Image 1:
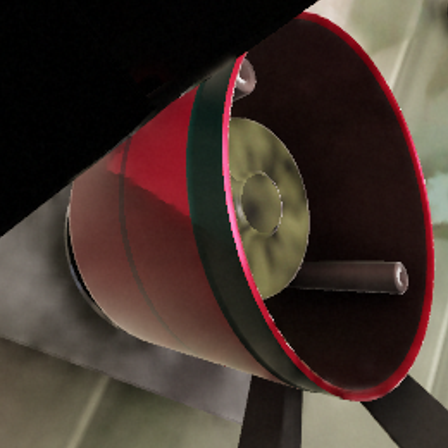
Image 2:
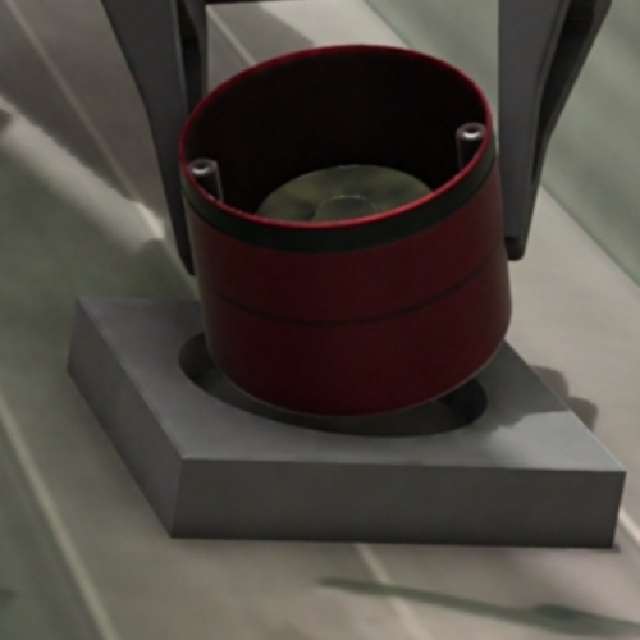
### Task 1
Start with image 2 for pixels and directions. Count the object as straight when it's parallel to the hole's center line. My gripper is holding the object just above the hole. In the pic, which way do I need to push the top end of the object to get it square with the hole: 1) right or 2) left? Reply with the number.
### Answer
1
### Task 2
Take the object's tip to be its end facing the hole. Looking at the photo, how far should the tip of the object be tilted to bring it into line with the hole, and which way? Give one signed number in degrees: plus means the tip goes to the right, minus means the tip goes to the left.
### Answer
-13°
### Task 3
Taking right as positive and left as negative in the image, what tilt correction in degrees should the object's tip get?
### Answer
-13°
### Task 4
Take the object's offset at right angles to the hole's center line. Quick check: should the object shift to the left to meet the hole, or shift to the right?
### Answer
It should shift to the left.
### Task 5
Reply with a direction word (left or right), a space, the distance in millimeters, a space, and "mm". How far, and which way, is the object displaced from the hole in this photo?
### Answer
right 4 mm
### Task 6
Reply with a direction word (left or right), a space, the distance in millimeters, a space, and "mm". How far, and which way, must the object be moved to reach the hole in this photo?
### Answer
left 4 mm
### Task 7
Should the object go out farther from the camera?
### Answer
Yes
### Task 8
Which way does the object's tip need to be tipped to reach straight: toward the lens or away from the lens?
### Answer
Toward the lens, by 20°.
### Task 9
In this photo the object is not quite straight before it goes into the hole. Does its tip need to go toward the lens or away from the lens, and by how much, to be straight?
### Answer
Toward the lens, 20°
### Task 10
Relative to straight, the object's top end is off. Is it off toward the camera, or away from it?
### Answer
toward
